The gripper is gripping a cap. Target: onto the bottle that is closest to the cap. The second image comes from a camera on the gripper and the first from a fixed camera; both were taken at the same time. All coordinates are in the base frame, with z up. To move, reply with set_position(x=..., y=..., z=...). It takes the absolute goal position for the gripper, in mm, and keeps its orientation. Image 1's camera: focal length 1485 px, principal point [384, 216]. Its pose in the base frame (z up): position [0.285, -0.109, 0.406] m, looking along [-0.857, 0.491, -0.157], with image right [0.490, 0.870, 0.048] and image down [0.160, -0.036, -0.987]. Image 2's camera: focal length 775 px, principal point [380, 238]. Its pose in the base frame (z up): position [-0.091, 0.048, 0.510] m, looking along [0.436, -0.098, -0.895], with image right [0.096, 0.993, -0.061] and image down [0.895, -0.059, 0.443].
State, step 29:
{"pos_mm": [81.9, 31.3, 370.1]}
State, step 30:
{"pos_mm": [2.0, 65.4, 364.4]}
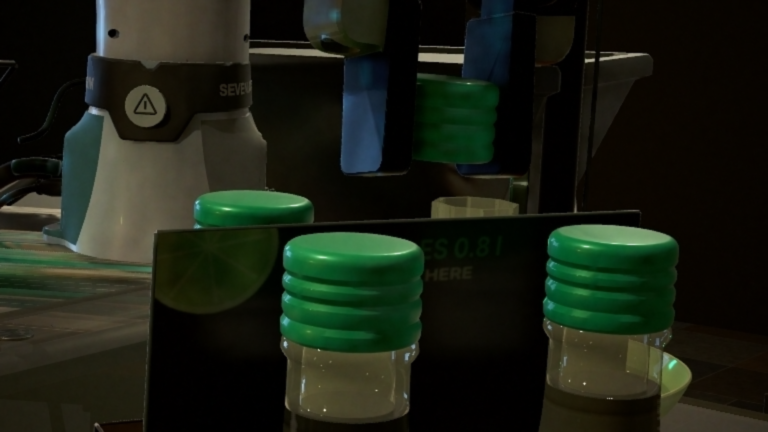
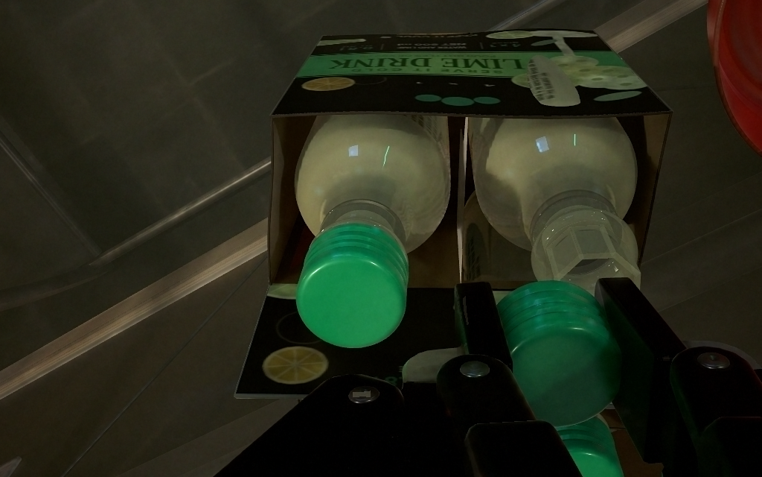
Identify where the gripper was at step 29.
[81.9, 31.3, 370.1]

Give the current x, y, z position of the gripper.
[2.0, 65.4, 364.4]

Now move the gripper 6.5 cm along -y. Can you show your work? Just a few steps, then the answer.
Now at [2.0, 65.4, 364.4]
Move by [0.0, -65.0, 0.0]
x: 2.0 + 0.0 = 2.0
y: 65.4 - 65.0 = 0.4
z: 364.4 + 0.0 = 364.4
Final answer: set_position(x=2.0, y=0.4, z=364.4)
